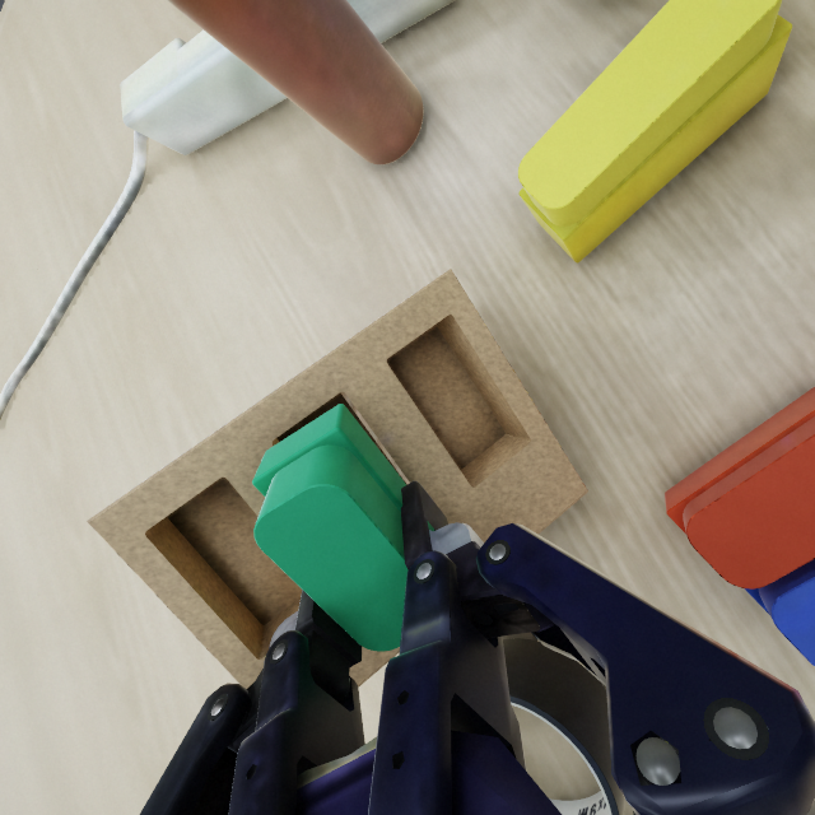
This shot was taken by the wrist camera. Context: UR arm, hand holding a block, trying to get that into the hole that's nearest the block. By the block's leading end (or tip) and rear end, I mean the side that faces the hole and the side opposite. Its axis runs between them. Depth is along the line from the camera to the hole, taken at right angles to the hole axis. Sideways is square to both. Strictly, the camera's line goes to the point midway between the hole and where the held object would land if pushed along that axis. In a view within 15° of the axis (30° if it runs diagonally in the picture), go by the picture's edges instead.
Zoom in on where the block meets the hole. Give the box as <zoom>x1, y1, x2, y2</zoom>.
<zoom>130, 290, 510, 670</zoom>
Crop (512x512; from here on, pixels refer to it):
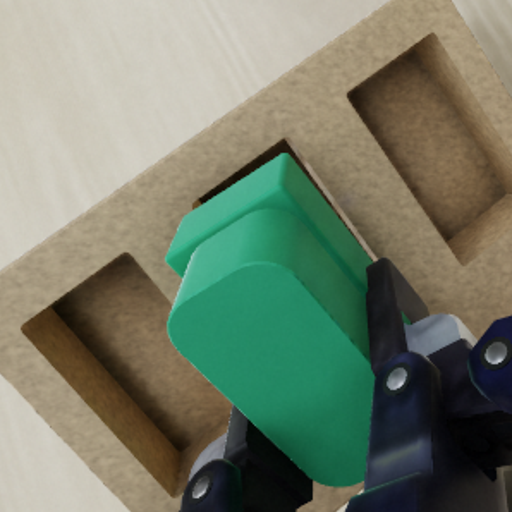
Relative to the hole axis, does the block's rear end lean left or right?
Left
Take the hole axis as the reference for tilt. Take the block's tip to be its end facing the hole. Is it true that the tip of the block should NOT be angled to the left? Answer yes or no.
no
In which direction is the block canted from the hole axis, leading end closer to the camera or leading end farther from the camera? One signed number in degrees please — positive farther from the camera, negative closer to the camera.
-13
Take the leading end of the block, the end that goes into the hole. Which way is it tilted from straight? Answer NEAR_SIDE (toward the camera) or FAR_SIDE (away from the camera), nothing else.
NEAR_SIDE
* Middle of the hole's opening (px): [307, 259]
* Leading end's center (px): [308, 274]
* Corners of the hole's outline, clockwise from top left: [189, 205], [287, 134], [412, 308], [325, 378]
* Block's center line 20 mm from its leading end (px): [306, 325]
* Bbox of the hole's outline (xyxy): [189, 134, 412, 378]
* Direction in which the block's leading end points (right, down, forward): [-0.08, -0.40, 0.91]
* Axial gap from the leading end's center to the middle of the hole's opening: 15.0 mm
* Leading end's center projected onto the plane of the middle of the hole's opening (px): [301, 260]
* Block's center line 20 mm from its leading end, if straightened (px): [321, 298]
